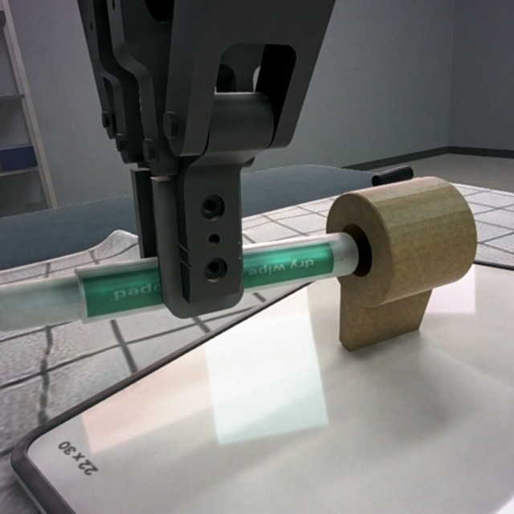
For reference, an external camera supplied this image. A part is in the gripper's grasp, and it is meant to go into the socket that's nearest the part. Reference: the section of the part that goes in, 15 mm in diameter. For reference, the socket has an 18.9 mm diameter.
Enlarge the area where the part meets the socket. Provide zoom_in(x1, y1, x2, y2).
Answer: zoom_in(230, 170, 410, 350)
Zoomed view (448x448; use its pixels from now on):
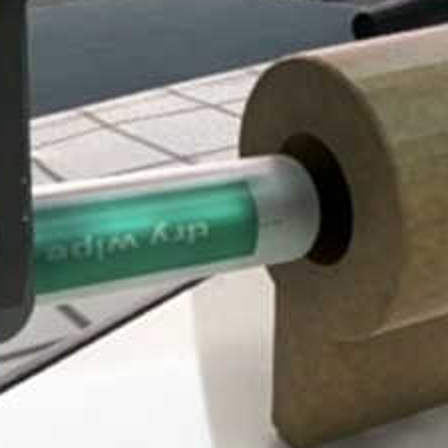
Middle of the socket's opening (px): [312, 199]
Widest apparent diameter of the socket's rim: 137 px
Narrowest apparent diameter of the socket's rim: 73 px
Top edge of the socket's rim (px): [295, 133]
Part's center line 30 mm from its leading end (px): [104, 236]
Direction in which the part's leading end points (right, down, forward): [0.89, -0.13, 0.44]
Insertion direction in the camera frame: [0.92, -0.21, 0.34]
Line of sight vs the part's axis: 53°
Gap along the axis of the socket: 1.2 mm
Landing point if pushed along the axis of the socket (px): [297, 204]
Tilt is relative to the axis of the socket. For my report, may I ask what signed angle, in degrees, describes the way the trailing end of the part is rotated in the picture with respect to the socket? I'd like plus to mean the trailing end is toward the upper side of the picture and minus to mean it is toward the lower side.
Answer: +4°
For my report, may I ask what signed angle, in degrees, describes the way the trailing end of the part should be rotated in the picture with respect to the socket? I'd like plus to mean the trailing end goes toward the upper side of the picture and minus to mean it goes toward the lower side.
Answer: -4°
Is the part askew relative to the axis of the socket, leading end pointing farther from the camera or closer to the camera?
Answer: Farther
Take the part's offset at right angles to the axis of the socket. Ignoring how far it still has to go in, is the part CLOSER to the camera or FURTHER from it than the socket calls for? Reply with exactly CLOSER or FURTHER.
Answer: FURTHER
